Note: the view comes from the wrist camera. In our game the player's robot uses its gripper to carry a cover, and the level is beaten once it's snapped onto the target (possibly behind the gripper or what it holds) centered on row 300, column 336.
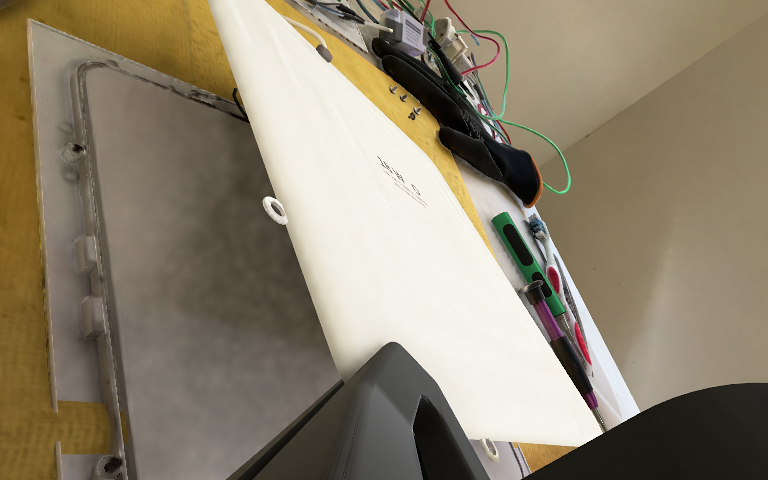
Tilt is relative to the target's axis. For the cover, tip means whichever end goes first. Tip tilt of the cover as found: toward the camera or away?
As found, the tip is tilted 12° toward the camera.
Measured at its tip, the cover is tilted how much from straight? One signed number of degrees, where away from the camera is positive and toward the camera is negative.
-12°
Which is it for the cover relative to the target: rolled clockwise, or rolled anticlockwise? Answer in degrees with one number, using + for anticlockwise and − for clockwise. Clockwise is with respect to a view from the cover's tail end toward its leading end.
-7
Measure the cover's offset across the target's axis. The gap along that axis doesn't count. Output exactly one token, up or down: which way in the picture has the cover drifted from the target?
up
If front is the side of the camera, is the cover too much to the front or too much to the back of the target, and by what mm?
Too much to the back, 15.2 mm.
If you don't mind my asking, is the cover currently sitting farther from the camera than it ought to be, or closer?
farther
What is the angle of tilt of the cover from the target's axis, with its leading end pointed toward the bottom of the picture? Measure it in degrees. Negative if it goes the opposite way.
+1
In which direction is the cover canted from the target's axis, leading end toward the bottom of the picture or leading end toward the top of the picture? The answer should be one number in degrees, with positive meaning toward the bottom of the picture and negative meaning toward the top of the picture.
+1
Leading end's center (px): (414, 214)
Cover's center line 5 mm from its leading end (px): (423, 206)
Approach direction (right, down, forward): [-0.71, 0.52, 0.47]
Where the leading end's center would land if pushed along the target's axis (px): (339, 269)
